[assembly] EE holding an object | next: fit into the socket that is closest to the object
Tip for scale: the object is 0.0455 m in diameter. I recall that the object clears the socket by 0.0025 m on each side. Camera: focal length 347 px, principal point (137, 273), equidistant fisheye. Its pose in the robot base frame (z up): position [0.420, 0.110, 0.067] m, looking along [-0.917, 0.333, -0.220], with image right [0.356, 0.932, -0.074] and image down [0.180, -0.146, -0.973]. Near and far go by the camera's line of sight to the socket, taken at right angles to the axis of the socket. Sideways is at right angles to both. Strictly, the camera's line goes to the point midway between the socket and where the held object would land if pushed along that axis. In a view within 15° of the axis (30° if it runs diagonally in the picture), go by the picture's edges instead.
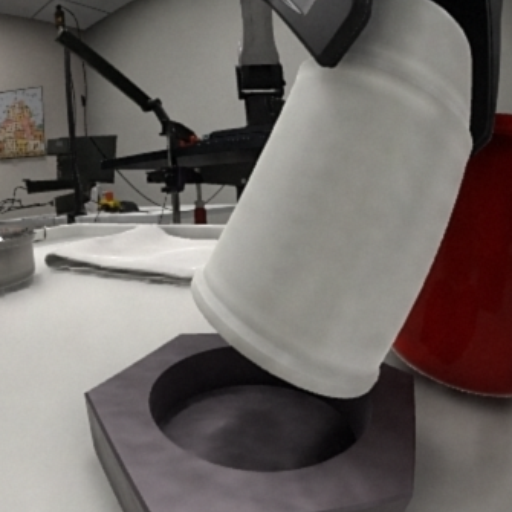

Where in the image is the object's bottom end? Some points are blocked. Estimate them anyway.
(286, 324)

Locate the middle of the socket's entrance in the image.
(262, 391)

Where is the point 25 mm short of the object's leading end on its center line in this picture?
(342, 219)

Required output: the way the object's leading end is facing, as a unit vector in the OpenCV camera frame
[-0.32, 0.86, 0.40]

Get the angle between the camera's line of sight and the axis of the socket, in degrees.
58

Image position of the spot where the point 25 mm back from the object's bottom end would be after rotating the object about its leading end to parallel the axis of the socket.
(289, 205)

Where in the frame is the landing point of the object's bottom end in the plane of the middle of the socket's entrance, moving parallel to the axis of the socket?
(281, 384)

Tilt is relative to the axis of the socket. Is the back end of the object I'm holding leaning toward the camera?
Yes.

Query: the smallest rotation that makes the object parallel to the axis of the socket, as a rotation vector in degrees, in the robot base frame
[17, -19, 0]

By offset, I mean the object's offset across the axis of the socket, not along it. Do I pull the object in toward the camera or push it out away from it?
Pull it in toward the camera, 3.4 mm.

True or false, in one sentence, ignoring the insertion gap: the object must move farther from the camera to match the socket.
False, it must not move farther from the camera.

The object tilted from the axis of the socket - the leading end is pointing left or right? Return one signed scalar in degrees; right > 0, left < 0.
-26

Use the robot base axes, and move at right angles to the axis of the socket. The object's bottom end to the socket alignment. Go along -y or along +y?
-y

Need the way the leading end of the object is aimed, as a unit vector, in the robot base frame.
[-0.32, -0.29, -0.90]
